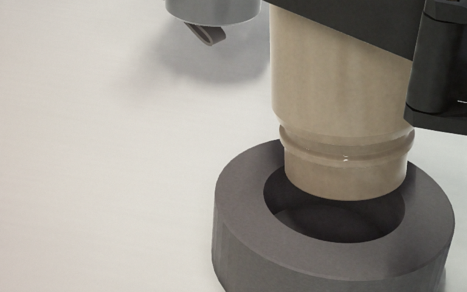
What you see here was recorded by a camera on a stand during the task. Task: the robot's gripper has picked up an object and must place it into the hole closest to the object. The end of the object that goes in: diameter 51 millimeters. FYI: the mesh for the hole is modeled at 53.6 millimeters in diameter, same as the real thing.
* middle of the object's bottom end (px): (344, 169)
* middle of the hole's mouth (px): (333, 197)
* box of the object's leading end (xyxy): [284, 140, 405, 201]
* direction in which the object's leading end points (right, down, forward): [0.04, 0.88, 0.47]
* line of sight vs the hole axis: 55 degrees
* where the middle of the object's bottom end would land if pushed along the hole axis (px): (343, 177)
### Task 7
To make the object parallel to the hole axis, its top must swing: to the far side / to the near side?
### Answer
near side
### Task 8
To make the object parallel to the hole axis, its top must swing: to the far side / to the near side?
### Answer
near side
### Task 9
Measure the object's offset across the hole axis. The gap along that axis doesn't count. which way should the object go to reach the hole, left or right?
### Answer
left
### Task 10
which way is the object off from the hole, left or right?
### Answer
right
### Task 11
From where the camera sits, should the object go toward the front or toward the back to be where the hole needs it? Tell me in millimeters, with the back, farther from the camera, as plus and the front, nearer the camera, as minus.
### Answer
-14.3 mm
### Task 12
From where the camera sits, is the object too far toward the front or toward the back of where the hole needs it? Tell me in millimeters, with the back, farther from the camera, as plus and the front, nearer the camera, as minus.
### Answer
+14.3 mm
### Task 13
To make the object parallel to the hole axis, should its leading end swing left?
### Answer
yes
